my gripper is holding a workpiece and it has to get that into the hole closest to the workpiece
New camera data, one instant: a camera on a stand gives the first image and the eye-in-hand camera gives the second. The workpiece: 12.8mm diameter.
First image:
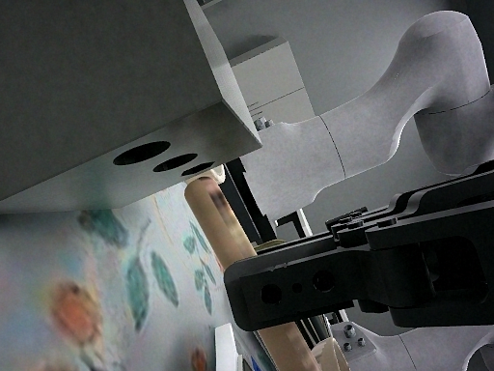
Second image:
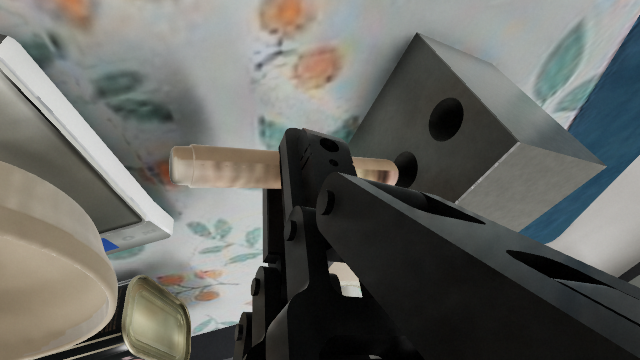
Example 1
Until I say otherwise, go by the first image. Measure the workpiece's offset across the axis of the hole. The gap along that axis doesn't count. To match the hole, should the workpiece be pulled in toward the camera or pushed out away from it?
Pushed out
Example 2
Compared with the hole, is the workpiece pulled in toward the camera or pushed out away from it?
Pulled in
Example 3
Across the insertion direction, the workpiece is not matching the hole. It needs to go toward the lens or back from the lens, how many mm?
Back from the lens, 1.6 mm.
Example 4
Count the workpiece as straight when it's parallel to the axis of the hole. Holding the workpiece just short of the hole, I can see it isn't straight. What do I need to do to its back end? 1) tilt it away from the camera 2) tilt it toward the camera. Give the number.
1
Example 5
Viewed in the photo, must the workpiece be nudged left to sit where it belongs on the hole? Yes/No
Yes
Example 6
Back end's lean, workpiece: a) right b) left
a
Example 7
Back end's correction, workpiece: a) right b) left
b
